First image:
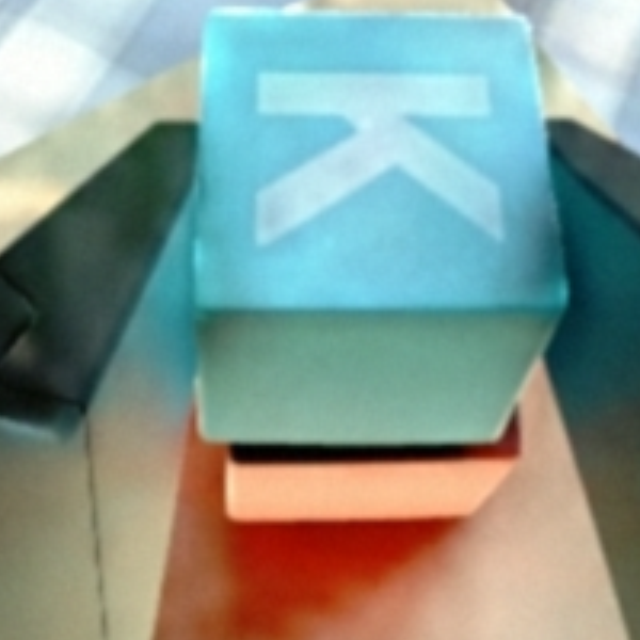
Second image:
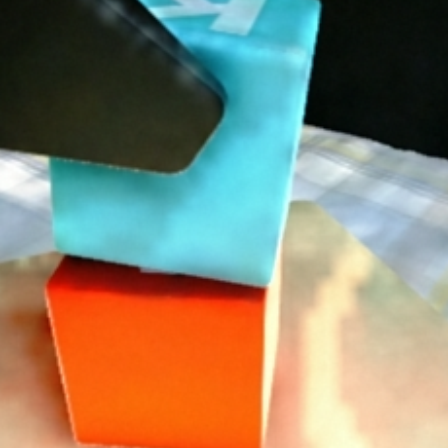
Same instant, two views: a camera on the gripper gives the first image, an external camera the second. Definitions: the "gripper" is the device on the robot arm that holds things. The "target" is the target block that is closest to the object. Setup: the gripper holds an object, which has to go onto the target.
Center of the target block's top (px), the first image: [373, 325]
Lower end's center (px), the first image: [347, 311]
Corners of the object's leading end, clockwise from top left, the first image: [209, 187], [477, 190], [498, 444], [198, 444]
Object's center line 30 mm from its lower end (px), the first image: [376, 150]
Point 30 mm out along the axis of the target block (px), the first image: [409, 201]
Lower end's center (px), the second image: [185, 218]
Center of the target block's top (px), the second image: [175, 235]
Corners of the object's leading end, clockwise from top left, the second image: [118, 161], [290, 189], [271, 291], [52, 253]
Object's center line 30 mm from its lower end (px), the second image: [198, 8]
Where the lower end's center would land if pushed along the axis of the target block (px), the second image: [185, 226]
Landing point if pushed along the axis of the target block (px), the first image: [346, 316]

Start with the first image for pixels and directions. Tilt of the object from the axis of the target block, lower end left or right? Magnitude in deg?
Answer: Right, 1.5°

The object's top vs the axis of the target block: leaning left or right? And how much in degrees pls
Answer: Left, 1.5°

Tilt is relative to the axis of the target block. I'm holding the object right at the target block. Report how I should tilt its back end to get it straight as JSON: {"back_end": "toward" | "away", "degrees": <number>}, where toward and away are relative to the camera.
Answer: {"back_end": "toward", "degrees": 5.7}

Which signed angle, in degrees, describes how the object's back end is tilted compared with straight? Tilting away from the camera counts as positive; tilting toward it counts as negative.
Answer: +5.7°

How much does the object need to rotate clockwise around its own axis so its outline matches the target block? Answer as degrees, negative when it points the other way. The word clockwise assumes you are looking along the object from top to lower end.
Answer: -1.5

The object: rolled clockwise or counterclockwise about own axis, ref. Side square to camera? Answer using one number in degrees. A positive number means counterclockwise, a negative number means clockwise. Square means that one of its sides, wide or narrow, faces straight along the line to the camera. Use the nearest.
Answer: 10.5

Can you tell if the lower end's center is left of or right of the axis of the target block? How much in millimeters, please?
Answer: Left, 2.9 mm

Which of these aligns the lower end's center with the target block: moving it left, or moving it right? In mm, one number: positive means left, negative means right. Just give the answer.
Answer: -2.9

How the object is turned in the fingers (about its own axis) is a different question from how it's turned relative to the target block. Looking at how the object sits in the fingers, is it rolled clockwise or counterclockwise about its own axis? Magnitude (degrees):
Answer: Clockwise, 1.6°

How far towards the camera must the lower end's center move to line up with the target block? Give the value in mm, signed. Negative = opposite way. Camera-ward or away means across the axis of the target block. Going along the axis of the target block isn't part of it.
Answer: 0.2

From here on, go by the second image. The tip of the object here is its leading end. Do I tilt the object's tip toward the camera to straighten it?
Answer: Yes.

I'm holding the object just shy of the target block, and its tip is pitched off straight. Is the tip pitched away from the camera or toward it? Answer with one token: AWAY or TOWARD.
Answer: AWAY
